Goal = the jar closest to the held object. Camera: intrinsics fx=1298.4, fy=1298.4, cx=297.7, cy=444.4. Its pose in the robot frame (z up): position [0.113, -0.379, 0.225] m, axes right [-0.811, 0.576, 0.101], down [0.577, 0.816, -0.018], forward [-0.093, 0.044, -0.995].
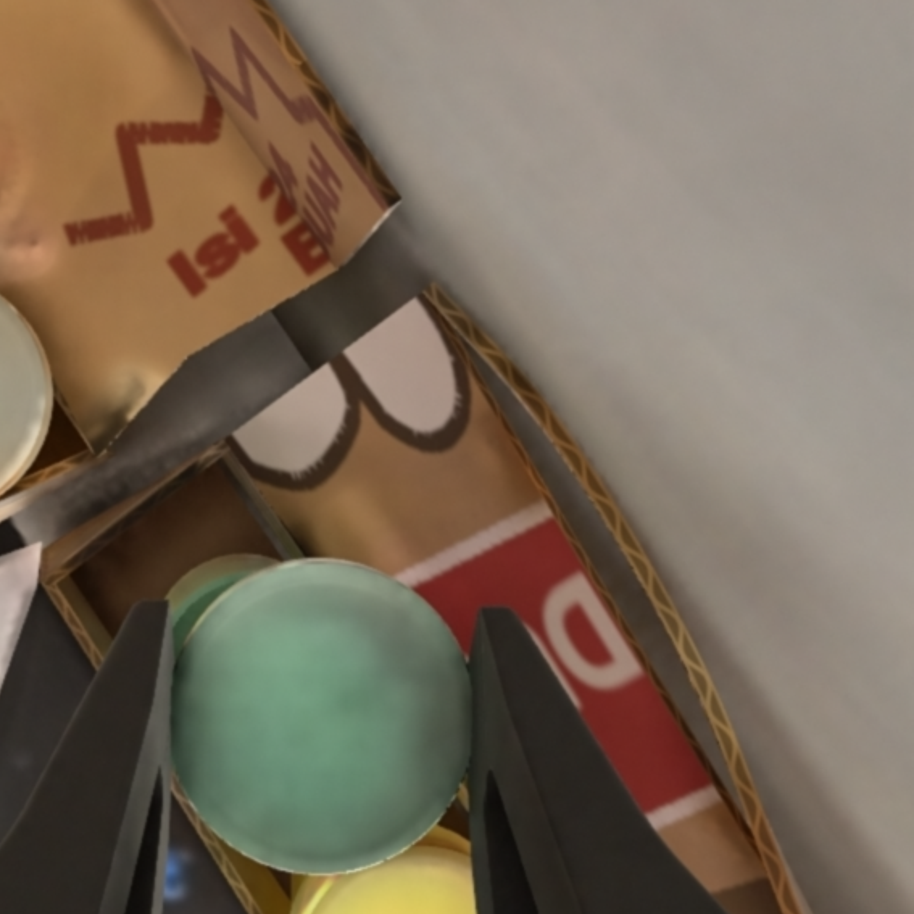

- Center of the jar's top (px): (254, 673)
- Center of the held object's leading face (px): (318, 704)
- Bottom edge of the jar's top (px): (254, 775)
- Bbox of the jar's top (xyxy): [152, 571, 355, 775]
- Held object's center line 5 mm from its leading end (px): (320, 712)
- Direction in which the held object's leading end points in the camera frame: [-0.03, 0.05, 1.00]
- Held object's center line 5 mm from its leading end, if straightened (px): (323, 713)
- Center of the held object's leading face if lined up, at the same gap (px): (271, 712)
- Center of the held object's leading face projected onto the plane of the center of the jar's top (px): (293, 666)
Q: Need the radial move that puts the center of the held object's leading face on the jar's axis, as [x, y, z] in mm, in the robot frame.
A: [4.4, -2.2, 0.0]
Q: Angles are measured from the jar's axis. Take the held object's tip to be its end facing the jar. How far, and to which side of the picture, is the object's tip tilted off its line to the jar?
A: 4° to the right
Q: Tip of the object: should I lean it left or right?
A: Left.
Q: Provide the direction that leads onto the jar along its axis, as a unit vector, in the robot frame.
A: [0.00, 0.00, -1.00]
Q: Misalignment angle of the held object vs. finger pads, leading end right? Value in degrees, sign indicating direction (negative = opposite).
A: 0
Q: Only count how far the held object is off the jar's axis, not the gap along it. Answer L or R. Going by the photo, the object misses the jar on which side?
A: R
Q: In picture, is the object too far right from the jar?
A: Yes
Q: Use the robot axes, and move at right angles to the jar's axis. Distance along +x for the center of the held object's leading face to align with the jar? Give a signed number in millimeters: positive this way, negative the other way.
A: 4.4
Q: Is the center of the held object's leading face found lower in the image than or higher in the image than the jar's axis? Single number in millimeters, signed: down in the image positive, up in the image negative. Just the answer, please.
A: -0.7
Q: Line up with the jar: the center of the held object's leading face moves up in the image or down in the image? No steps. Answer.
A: Down
